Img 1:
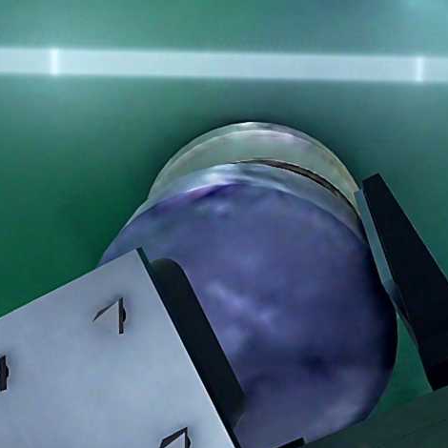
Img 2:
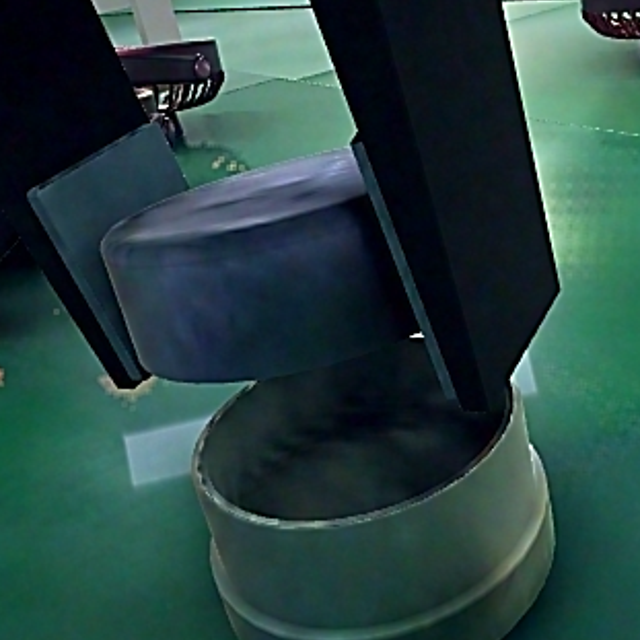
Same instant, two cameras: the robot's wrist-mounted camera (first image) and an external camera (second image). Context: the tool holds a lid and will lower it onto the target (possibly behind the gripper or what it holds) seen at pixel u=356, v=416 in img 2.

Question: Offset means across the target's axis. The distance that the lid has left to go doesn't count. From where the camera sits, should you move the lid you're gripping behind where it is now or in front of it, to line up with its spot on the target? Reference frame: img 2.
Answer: In front

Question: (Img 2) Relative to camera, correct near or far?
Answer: Near

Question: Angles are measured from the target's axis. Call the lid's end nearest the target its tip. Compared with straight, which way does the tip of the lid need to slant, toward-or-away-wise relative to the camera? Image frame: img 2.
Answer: Away from the camera

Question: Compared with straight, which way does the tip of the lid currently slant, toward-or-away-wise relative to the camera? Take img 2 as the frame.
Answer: Toward the camera
